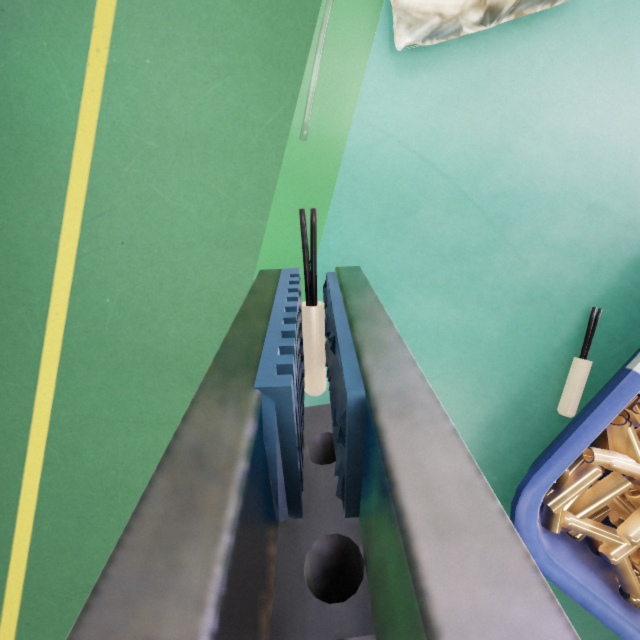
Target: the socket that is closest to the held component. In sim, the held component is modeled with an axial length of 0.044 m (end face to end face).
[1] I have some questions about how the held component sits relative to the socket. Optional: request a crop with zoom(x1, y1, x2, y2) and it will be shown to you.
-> zoom(120, 220, 420, 520)
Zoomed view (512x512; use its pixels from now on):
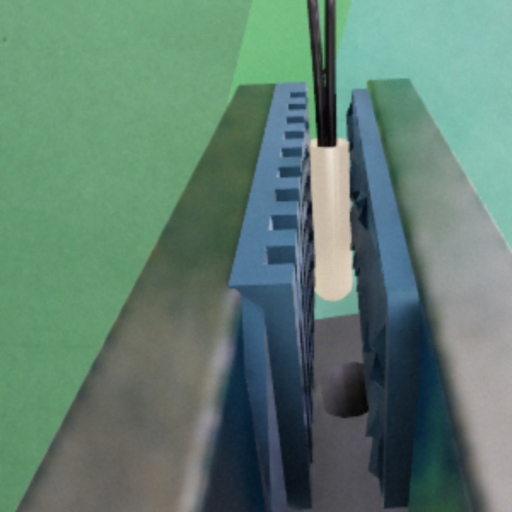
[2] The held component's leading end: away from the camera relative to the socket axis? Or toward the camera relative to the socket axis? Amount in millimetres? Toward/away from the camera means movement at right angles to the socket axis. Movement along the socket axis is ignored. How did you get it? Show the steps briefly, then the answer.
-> Leading end at (333, 294), socket at (350, 388)
Gap along the axis ≈ 19.2 mm
Pushed straight in, it lands at (350, 392)
Its miss has a component of 4.5 px toward the camera
Scale that way ≈ 4.67 px/mm
Offset = 4.5 / 4.67 = 1.0 mm
Answer: 1.0 mm toward
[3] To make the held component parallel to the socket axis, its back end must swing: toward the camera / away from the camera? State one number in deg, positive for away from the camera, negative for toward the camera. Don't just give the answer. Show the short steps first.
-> Leading end at (333, 294)
30 mm back along its center line: (324, 91)
If it were straight, that would be at (298, 96)
The difference has a component of 3.3 px away from the camera
At about 1.79 px/mm, that's 3.3 / 1.79 = 1.8 mm
Its back end leans asin(1.8 / 30) = 3° that way, so its leading end points toward the camera
Answer: -3
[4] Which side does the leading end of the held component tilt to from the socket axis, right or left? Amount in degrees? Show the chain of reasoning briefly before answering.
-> Leading end at (333, 294)
30 mm back along its center line: (324, 91)
If it were straight, that would be at (298, 96)
The difference has a component of 27.0 px right
At about 7.79 px/mm, that's 27.0 / 7.79 = 3.5 mm
Its back end leans asin(3.5 / 30) = 7° that way, so its leading end points left
Answer: 7 degrees left
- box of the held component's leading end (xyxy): [314, 284, 352, 304]
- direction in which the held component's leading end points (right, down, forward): [0.03, 0.95, 0.30]
